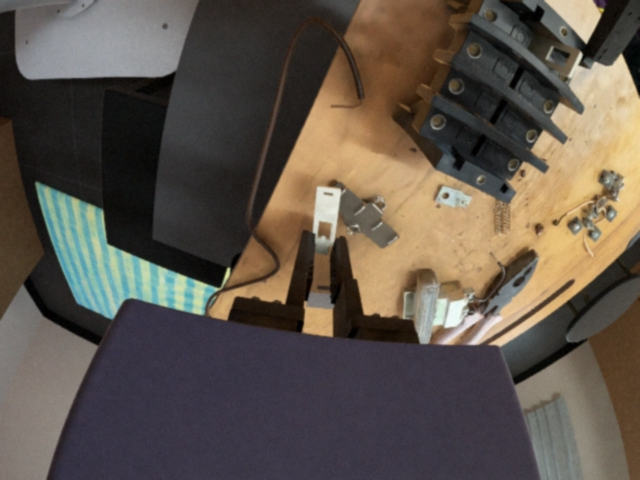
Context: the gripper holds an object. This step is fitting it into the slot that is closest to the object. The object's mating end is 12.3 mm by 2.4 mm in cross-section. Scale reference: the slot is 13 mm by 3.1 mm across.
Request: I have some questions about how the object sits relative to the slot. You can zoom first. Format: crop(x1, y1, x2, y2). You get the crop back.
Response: crop(230, 160, 400, 330)
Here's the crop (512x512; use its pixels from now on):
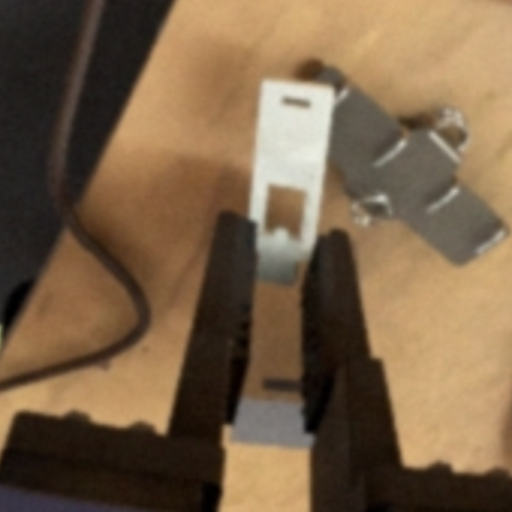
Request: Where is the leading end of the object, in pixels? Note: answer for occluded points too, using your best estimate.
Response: (276, 281)
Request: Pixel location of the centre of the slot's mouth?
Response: (294, 386)
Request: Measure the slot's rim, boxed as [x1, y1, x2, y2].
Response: [261, 377, 327, 395]
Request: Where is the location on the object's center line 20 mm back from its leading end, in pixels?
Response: (286, 184)
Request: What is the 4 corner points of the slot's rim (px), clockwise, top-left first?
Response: (262, 377), (327, 383), (327, 395), (261, 389)
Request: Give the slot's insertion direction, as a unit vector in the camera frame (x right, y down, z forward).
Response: [-0.11, 0.74, 0.66]
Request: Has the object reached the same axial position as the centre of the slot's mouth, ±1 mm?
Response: No
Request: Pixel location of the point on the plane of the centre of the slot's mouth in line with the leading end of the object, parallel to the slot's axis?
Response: (265, 349)
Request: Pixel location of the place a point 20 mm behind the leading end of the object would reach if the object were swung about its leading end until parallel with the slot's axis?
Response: (288, 200)
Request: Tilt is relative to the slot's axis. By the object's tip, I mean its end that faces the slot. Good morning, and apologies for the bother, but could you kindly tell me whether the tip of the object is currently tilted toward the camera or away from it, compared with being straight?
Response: Toward
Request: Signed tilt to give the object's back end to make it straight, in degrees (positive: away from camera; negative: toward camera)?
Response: -14.3°
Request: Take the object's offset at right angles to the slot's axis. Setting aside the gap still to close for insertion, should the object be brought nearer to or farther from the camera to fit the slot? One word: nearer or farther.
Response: nearer
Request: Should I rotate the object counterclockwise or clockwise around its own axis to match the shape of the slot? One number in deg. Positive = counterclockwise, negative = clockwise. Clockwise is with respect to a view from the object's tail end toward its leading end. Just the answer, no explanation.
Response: 12.1
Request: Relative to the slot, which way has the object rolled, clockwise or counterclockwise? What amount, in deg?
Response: Clockwise, 12.1°
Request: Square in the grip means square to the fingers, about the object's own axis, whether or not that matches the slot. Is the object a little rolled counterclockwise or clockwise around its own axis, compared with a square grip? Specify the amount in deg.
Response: Clockwise, 13.2°
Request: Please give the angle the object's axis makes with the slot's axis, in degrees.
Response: 14.6°
